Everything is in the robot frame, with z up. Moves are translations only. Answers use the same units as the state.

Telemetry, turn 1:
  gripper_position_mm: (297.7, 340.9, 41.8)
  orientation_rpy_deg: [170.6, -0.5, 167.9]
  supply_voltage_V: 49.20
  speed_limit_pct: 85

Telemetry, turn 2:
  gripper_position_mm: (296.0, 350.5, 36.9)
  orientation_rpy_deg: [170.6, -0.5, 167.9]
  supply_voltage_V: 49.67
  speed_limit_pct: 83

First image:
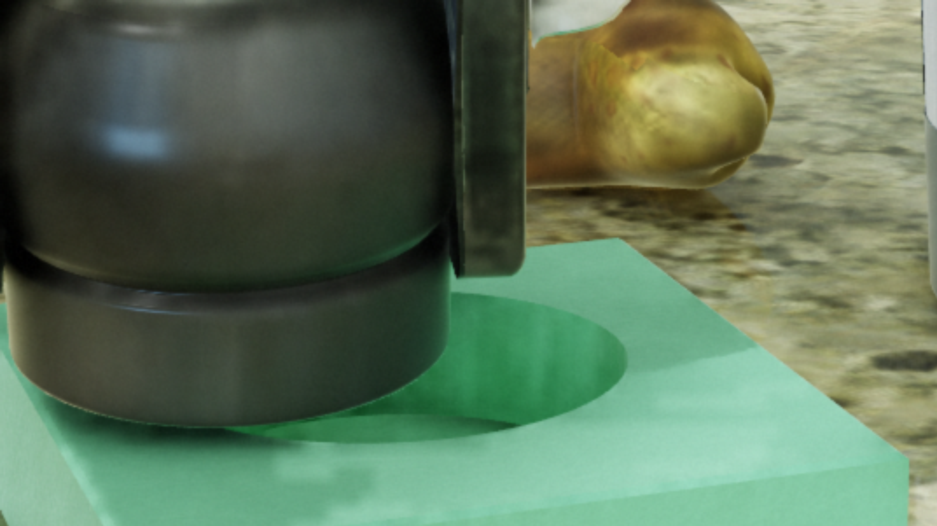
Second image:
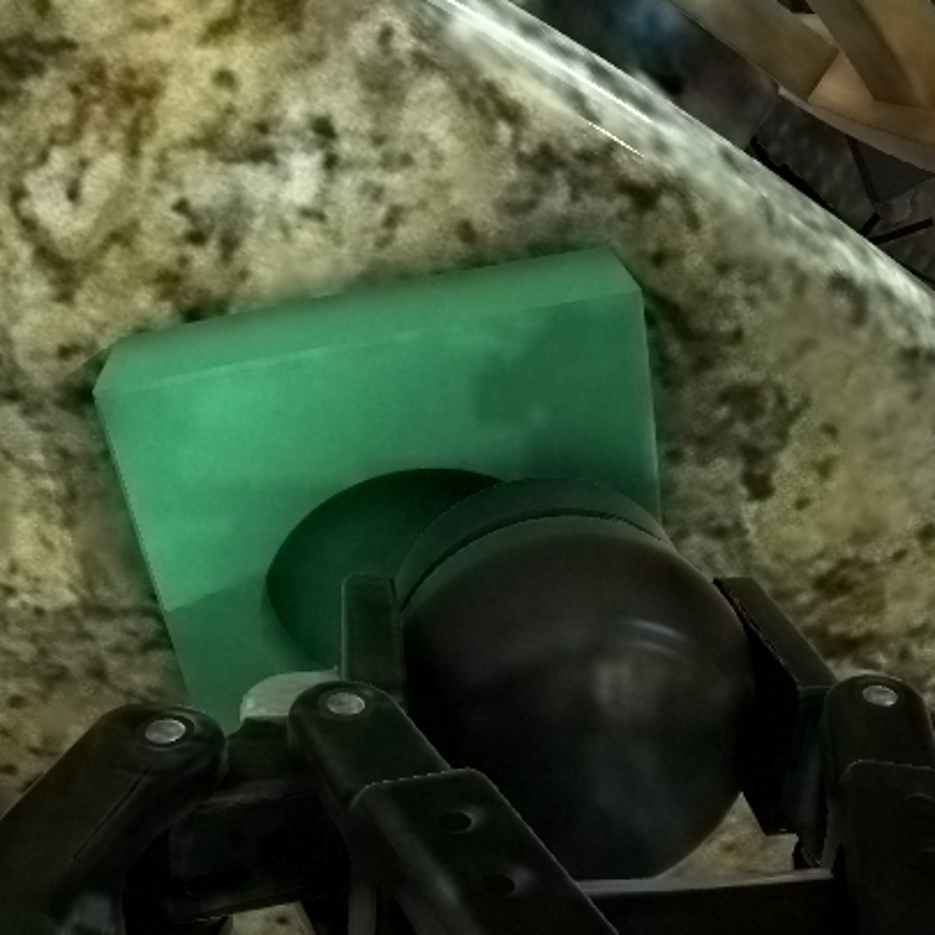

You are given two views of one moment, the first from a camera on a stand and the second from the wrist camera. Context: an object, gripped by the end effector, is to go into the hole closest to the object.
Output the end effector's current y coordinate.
350.5

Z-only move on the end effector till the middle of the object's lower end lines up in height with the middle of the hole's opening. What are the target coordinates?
(296.0, 350.5, 32.5)

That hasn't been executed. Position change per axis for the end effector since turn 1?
(-1.7, 9.6, -4.9)

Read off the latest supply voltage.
49.67 V
